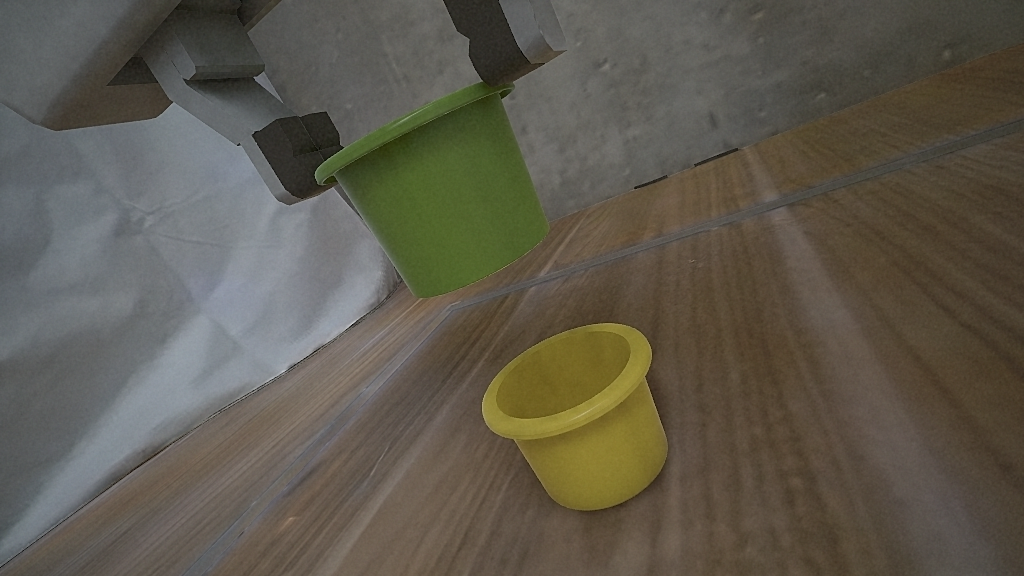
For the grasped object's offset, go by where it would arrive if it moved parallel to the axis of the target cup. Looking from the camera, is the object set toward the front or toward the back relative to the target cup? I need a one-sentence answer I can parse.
It is set toward the front.
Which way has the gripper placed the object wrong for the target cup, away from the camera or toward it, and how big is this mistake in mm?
Toward the camera, 11 mm.
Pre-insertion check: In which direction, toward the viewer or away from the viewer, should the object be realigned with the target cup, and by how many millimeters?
Away from the viewer, 11 mm
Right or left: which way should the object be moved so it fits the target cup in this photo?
right
